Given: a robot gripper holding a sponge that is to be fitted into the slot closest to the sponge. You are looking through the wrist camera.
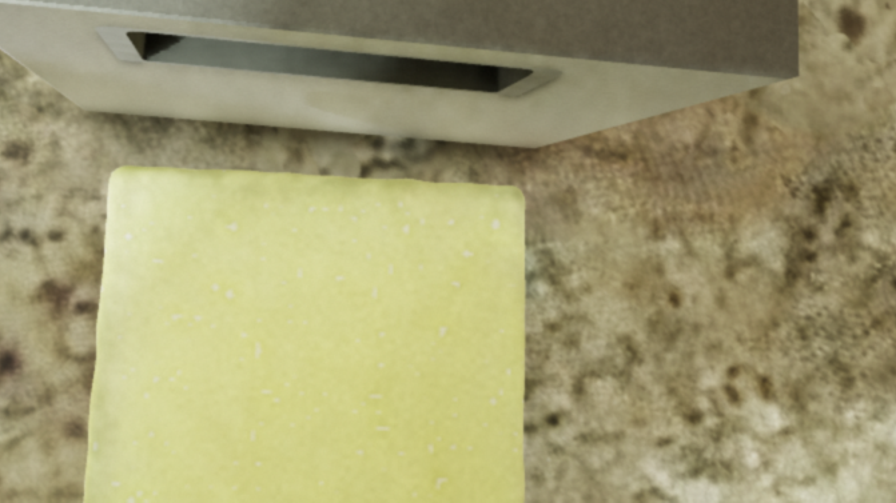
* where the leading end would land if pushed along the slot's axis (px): x=326, y=62
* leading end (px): x=318, y=176
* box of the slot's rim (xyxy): [124, 30, 539, 92]
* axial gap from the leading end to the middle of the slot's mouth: 20.7 mm
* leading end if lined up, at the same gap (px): x=322, y=177

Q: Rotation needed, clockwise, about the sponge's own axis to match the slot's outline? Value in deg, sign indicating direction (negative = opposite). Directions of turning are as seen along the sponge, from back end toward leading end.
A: +5
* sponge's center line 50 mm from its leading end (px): x=305, y=475

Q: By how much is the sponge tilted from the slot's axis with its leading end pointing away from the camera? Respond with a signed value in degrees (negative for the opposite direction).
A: +1
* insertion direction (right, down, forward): [0.07, -0.99, 0.14]
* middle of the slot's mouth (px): x=330, y=64
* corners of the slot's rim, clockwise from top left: x=124, y=30, x=539, y=69, x=496, y=92, x=142, y=60

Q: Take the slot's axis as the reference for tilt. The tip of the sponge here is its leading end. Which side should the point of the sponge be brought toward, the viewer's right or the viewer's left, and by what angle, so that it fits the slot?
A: The viewer's right, 2°

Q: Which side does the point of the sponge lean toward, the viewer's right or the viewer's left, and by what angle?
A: The viewer's left, 2°
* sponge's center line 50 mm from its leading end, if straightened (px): x=296, y=474
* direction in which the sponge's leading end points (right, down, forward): [0.04, -0.99, 0.15]
